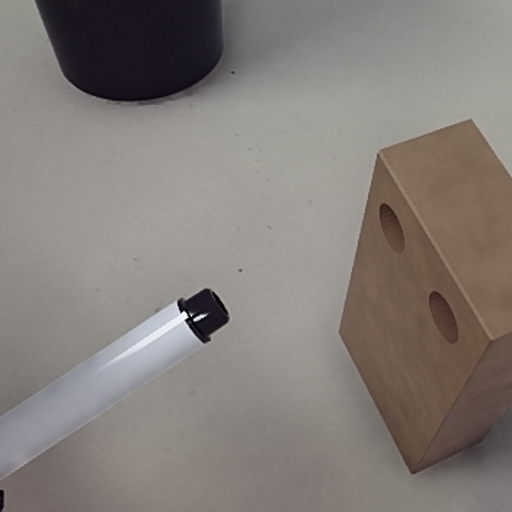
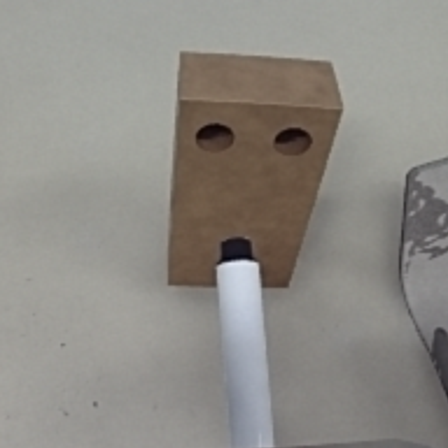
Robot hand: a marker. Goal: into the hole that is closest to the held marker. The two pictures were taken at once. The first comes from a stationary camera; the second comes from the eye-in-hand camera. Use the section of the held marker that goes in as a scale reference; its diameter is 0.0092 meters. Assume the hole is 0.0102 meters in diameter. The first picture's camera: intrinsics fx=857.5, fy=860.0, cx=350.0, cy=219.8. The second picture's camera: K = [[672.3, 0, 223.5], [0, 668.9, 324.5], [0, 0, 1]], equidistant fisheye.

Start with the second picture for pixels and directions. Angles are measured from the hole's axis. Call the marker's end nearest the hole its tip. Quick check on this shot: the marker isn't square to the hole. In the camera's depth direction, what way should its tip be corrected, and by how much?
Away from the camera, 22°
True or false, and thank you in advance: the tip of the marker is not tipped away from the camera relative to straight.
True
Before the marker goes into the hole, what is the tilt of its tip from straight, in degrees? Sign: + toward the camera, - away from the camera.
+22°
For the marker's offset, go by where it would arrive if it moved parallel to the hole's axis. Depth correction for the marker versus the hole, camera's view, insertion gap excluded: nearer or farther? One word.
farther
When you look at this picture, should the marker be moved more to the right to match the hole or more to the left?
left
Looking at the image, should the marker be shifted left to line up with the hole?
Yes
